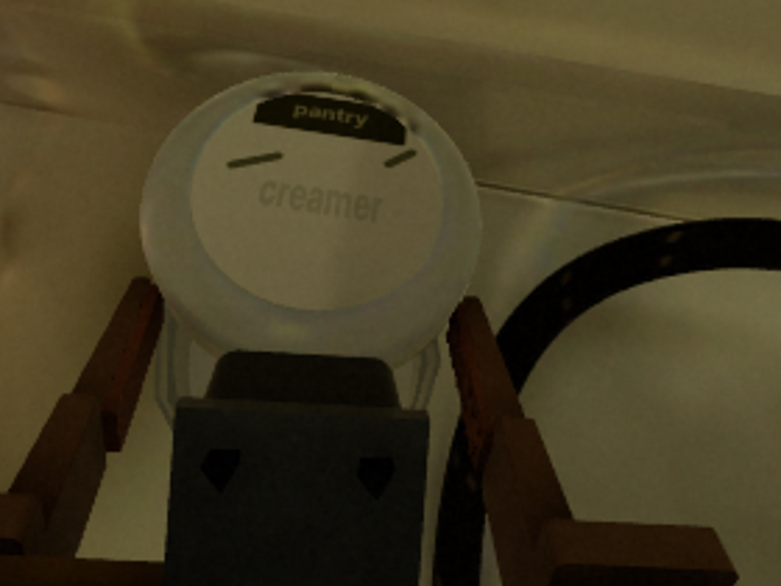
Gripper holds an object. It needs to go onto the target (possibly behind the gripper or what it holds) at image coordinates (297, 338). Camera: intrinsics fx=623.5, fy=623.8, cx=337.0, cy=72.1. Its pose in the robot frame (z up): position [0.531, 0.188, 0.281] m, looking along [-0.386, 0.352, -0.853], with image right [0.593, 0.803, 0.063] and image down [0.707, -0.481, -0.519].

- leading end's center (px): (313, 221)
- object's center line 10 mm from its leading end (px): (315, 202)
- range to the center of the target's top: 19.3 cm
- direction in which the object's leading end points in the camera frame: [-0.07, 0.67, 0.74]
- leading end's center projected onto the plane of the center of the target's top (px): (312, 240)
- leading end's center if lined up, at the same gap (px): (298, 326)

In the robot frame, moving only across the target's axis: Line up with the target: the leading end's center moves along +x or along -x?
+x

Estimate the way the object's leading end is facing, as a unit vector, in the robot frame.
[0.15, -0.12, -0.98]

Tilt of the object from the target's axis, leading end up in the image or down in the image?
down

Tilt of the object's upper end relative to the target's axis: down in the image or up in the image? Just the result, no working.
up

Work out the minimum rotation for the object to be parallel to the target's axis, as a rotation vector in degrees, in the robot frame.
[7, 8, 0]

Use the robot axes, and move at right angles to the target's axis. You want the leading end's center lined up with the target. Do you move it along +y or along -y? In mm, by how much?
19.4 mm -y

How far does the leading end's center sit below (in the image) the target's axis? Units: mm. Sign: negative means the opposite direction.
-28.0

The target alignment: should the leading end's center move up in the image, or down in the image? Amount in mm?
28.0 mm down

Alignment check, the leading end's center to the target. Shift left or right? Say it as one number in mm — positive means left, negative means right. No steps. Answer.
+3.5

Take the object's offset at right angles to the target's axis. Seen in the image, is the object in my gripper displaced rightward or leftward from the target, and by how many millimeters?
Rightward, 3.5 mm
